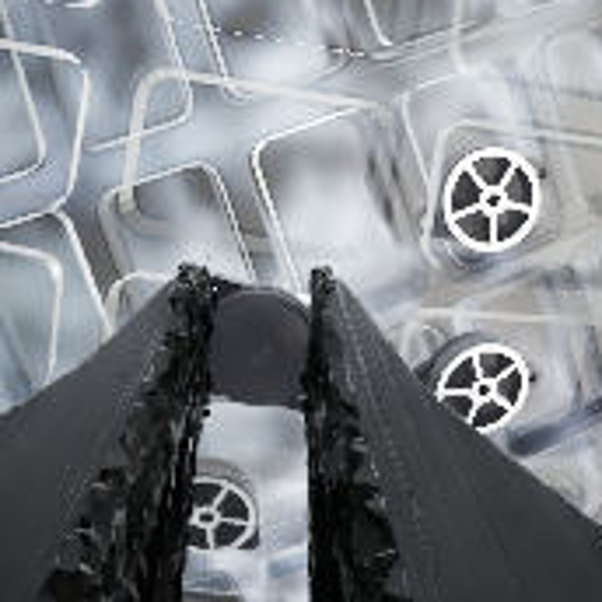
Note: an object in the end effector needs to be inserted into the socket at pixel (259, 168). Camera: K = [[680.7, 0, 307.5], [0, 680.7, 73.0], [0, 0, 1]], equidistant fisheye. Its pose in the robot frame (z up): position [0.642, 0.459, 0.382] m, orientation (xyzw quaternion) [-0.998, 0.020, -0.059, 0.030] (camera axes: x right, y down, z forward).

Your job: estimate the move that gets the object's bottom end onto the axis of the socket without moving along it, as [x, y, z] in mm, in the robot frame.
[1.5, 27.2, 0.0]
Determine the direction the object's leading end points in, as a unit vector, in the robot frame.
[0.06, -0.03, -1.00]
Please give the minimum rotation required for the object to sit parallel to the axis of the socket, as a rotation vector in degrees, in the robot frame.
[2, 4, 0]
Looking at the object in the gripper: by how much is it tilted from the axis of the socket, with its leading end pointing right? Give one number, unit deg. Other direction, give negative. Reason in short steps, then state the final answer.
Leading end at (258, 341)
10 mm back along its center line: (257, 362)
If it were straight, that would be at (262, 363)
The difference has a component of 4.6 px left
At about 7.06 px/mm, that's 4.6 / 7.06 = 0.7 mm
Its back end leans asin(0.7 / 10) = 4° that way, so its leading end points right
=> 4
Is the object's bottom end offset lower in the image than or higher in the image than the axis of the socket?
Lower
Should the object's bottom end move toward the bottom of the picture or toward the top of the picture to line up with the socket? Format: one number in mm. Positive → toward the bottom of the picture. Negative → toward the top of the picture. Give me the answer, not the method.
-27.3
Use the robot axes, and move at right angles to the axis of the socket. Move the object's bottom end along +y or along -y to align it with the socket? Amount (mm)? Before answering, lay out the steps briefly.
Move right ≈ 0.3 mm, along [1.00, -0.04, 0.00]
Move toward the bottom of the picture ≈ -27.3 mm, along [-0.04, -1.00, 0.00]
y: 0.3 × -0.04 + -27.3 × -1.0 = 27.3 mm
=> +y, 27.3 mm
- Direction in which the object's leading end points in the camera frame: [-0.05, 0.09, 0.99]
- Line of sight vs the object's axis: 17°
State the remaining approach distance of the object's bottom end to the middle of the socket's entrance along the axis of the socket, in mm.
Unclear when looking along the axis: about 0 to 4 mm. A look from the side would settle it.
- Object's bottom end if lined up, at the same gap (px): (259, 169)
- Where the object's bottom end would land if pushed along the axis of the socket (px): (258, 338)
